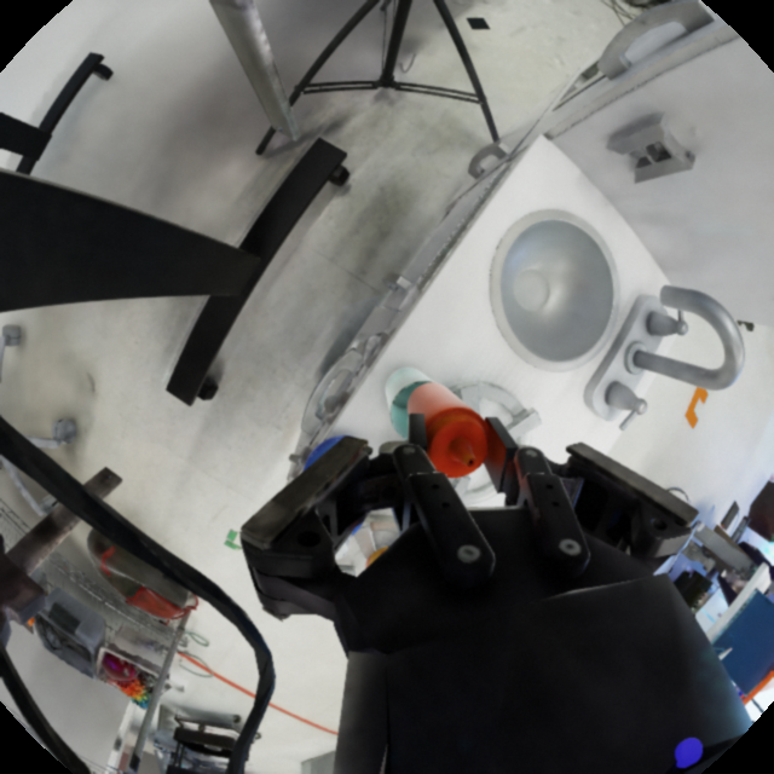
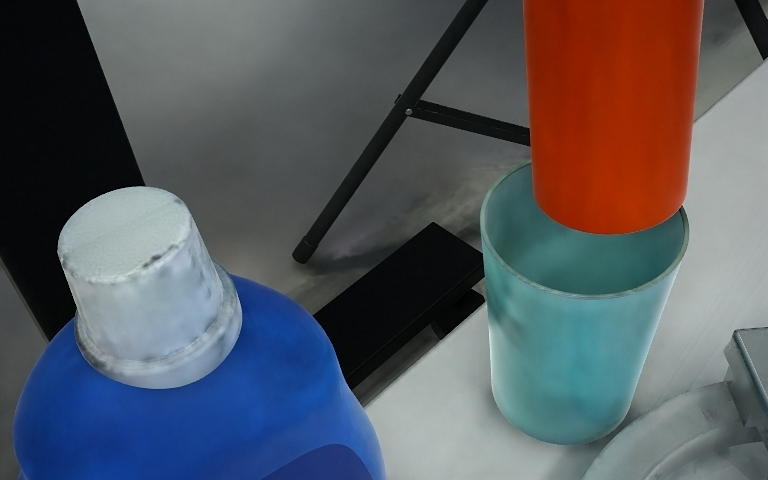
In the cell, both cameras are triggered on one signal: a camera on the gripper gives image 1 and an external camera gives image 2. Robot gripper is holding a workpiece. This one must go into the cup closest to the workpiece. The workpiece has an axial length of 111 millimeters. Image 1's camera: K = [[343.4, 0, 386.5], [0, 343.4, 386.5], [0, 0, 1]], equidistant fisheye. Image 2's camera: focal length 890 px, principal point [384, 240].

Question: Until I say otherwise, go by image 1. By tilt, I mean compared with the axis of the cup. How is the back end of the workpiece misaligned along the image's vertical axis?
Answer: Tilted up
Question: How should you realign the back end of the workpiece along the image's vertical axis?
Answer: Tilt it down
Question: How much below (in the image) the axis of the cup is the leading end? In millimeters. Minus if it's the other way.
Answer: -6
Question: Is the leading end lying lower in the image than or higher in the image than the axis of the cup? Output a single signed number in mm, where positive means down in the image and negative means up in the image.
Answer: -6
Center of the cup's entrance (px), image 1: [422, 412]
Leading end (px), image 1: [431, 406]
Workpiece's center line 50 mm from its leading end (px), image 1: [443, 425]
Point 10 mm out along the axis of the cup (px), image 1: [425, 417]
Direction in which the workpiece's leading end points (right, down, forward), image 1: [-0.02, -0.16, 0.99]
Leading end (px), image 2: [608, 189]
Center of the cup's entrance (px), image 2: [582, 219]
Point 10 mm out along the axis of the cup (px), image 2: [587, 187]
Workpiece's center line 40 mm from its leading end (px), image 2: [611, 29]
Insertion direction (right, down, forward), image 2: [0.07, 0.69, 0.72]
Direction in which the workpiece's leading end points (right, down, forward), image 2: [0.14, 0.77, 0.63]
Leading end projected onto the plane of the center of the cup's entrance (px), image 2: [606, 203]
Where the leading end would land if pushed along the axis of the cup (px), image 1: [429, 404]
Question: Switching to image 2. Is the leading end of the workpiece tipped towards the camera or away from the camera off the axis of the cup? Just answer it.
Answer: Towards
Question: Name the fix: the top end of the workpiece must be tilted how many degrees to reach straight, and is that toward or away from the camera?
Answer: 6 degrees toward the camera
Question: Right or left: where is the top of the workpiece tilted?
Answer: left
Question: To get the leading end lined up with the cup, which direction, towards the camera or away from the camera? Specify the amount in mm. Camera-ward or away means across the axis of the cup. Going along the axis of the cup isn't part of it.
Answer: Towards, 6 mm
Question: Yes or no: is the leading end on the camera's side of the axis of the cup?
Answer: No
